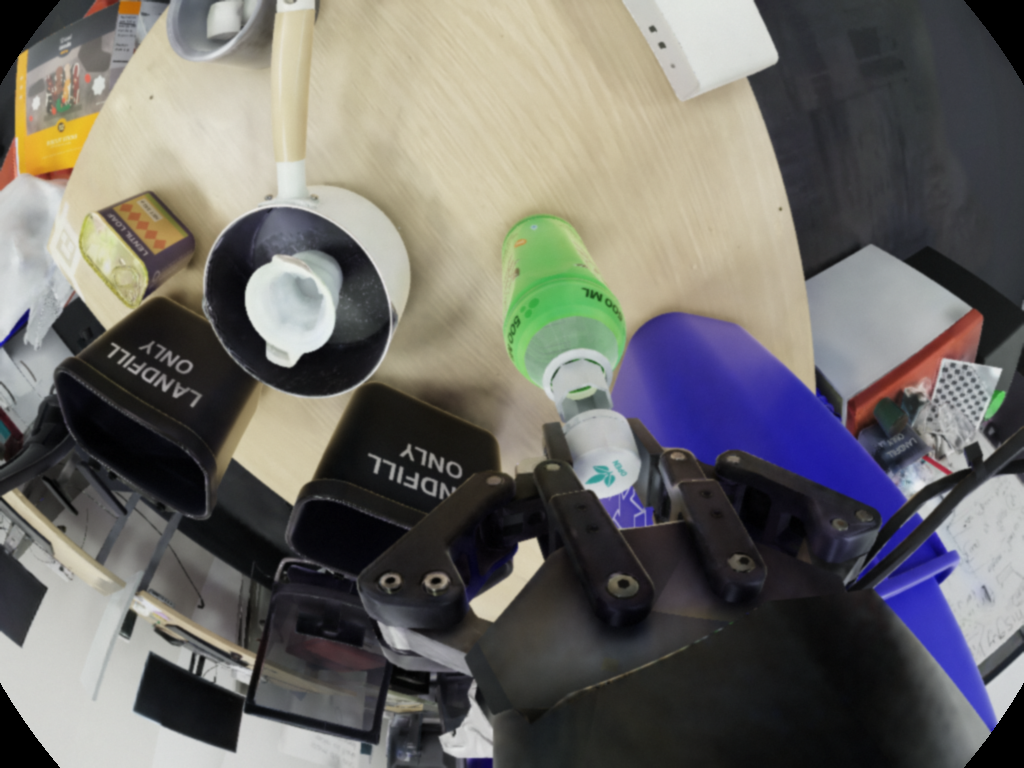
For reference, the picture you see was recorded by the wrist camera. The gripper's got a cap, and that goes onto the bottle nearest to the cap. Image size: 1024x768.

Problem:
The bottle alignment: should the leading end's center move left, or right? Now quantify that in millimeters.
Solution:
left, 0.5 mm

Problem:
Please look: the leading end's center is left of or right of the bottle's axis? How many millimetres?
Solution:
right, 0.5 mm

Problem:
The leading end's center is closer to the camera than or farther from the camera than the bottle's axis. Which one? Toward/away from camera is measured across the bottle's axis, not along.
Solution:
farther

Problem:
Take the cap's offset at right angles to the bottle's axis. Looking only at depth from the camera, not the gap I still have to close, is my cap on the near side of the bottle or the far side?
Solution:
It's on the far side.
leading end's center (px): (593, 436)
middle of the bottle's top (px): (585, 406)
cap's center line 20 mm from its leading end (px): (603, 474)
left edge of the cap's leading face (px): (558, 445)
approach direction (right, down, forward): [-0.03, -0.60, 0.80]
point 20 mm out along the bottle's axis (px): (593, 440)
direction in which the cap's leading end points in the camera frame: [-0.03, -0.60, 0.80]
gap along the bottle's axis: 12.1 mm
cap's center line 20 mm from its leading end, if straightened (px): (603, 474)
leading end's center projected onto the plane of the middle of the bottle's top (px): (588, 416)
